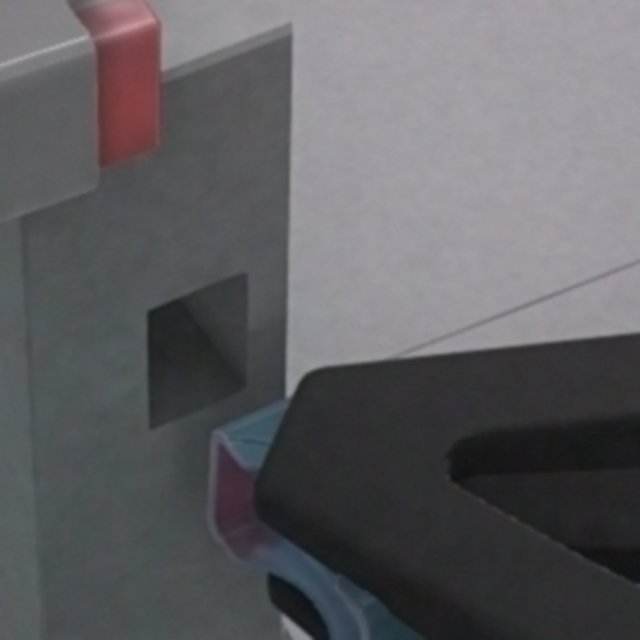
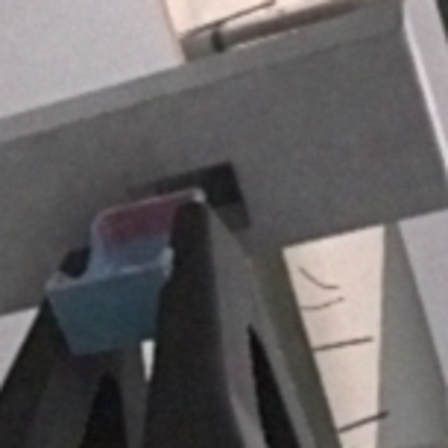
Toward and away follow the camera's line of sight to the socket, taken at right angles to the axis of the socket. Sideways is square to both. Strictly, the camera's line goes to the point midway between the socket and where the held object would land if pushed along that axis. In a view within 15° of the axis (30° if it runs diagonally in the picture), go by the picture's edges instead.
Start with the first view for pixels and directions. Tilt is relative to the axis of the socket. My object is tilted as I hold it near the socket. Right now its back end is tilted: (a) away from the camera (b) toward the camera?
a

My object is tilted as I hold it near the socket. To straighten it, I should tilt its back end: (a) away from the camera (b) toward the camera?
b

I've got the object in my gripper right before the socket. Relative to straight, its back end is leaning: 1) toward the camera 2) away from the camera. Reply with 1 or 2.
2

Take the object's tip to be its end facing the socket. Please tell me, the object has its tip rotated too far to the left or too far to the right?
Too far to the left.

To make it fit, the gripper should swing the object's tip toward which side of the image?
Right

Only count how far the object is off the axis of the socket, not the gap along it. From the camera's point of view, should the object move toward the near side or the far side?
Toward the near side.

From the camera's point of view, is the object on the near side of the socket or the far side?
The far side.

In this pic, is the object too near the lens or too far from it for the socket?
Too far

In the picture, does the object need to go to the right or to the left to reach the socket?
It needs to go to the right.

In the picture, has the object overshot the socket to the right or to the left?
It has overshot to the left.

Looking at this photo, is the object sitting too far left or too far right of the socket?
It's sitting too far left.
